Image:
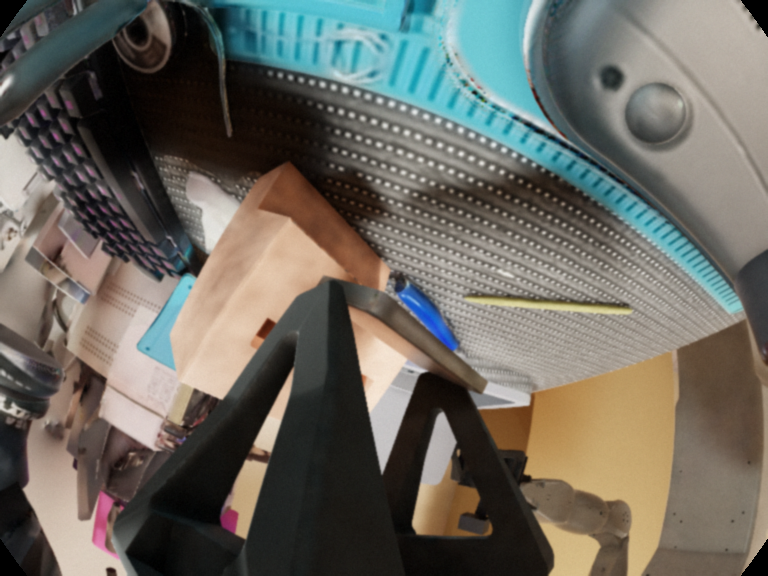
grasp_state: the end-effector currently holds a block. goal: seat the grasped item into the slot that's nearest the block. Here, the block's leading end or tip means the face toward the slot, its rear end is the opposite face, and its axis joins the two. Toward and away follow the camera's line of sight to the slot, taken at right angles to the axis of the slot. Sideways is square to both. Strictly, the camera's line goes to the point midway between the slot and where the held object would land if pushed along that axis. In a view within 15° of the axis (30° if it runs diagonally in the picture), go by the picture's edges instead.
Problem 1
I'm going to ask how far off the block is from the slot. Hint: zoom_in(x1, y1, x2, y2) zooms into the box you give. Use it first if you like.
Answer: zoom_in(140, 170, 480, 510)
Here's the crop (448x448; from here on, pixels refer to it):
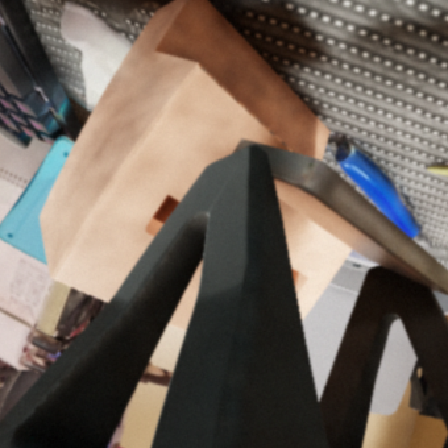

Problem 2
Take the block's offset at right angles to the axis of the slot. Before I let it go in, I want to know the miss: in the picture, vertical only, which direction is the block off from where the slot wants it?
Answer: Up

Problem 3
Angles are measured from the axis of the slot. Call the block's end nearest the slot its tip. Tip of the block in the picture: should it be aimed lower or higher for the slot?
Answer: higher

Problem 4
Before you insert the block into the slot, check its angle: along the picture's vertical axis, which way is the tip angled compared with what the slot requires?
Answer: Down

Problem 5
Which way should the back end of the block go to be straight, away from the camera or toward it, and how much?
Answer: Away from the camera, 7 degrees.
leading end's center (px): (311, 210)
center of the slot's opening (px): (238, 259)
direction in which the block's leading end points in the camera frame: [-0.63, -0.15, 0.76]
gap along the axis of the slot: 17.8 mm
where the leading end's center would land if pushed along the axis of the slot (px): (270, 185)
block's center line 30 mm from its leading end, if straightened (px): (405, 267)
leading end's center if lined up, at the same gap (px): (274, 292)
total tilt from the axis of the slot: 9 degrees
